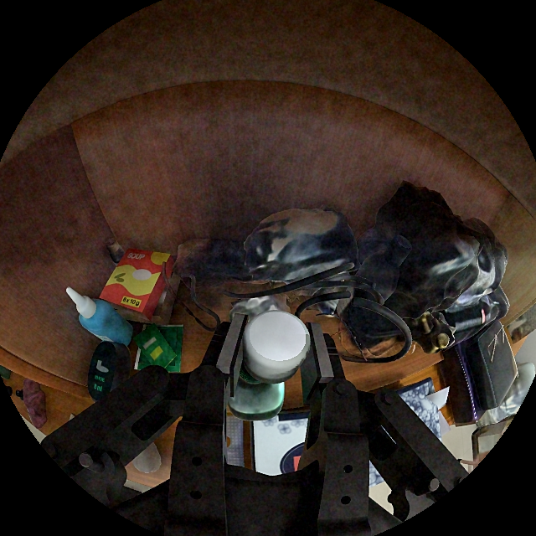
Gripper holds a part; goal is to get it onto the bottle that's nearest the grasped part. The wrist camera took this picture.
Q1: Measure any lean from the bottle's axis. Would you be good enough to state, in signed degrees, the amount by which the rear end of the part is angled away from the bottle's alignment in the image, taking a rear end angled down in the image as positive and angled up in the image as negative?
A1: -10°

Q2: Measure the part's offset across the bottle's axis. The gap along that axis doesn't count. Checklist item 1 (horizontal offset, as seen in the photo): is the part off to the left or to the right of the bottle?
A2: Right
